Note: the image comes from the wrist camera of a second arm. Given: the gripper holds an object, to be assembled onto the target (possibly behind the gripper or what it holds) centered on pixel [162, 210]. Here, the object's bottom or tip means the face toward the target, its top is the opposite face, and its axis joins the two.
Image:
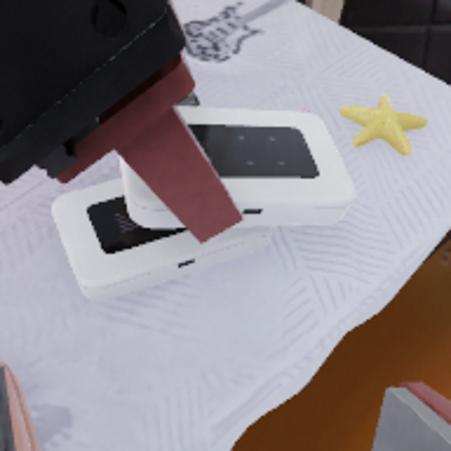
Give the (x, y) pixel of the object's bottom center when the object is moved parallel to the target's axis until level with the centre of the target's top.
(228, 201)

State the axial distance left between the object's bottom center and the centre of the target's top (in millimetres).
12

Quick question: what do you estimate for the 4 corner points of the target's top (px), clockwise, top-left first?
(46, 196), (229, 145), (281, 224), (80, 288)

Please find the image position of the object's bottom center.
(230, 179)

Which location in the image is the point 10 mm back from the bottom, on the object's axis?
(236, 159)

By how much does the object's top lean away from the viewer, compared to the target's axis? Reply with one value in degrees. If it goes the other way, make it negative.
+1.0

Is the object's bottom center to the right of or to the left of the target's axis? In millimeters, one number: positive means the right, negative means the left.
+31

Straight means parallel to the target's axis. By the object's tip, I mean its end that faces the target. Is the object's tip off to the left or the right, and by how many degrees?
The left, 8.5°

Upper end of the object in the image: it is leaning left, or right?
right

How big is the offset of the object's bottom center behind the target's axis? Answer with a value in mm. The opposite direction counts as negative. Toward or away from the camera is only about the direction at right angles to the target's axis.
+6

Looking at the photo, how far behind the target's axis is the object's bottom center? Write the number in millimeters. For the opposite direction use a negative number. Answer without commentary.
+6

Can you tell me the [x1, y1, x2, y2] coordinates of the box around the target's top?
[46, 145, 281, 288]

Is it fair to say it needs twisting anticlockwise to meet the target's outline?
Yes
